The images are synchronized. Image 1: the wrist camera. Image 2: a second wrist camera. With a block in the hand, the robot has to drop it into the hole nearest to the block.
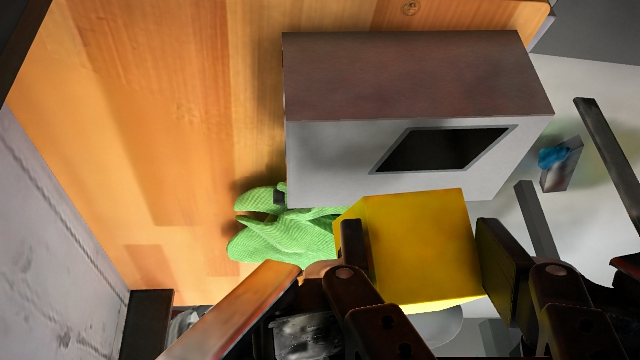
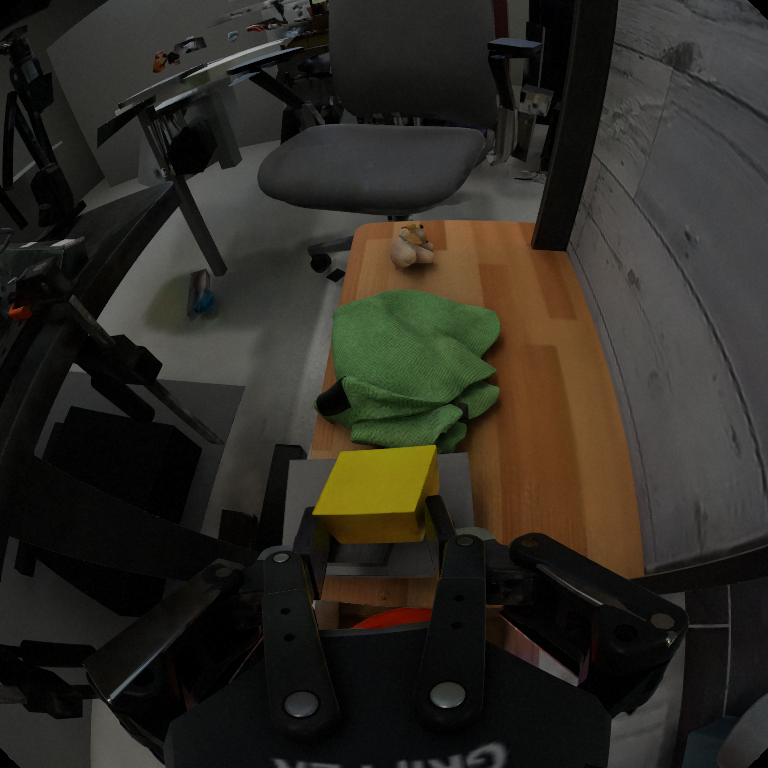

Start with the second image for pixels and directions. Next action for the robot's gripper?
Tilt the block's tail end 3° right and 8° toward the bottom of the picture, pivoting on its leading end. Shift the block 21.6 mm left and 6.9 mm toward the bottom of the picture. Then guide it straight in.
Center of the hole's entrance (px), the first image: [438, 151]
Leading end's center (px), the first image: [393, 205]
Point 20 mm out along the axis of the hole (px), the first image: [449, 191]
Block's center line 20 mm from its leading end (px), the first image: [403, 253]
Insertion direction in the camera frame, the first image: [-0.08, -0.84, 0.53]
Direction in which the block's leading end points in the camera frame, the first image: [-0.12, -0.91, 0.40]
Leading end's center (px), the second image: [390, 515]
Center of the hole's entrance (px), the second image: [353, 536]
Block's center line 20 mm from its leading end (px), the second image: [383, 500]
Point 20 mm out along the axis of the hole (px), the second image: [346, 530]
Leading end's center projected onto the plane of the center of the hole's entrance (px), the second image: [394, 523]
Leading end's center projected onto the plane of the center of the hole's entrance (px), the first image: [385, 162]
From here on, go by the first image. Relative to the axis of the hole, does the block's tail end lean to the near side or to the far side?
Far side
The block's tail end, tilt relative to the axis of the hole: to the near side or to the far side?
Far side
